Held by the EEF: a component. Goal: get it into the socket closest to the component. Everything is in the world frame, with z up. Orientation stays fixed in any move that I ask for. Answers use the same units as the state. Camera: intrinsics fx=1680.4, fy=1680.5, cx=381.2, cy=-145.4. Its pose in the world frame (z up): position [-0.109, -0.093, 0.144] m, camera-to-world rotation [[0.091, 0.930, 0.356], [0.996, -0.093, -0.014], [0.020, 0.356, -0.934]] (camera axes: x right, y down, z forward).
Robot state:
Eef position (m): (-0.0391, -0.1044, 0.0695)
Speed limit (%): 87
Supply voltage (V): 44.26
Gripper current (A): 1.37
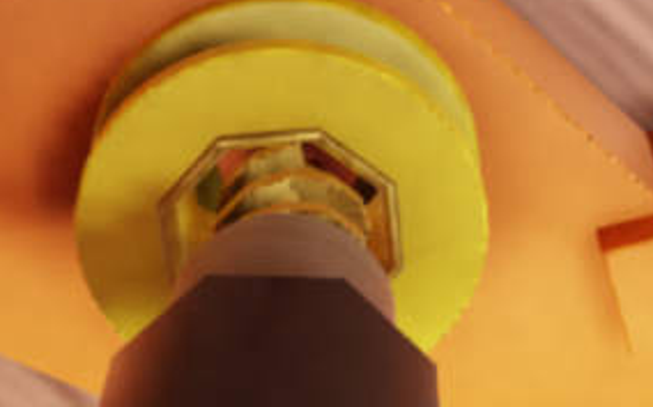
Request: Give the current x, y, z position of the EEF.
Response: (-0.0391, -0.1044, 0.0695)
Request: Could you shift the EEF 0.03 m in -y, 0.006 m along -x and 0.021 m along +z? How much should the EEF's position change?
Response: (-0.0060, -0.0300, 0.0210)
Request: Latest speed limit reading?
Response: 87%
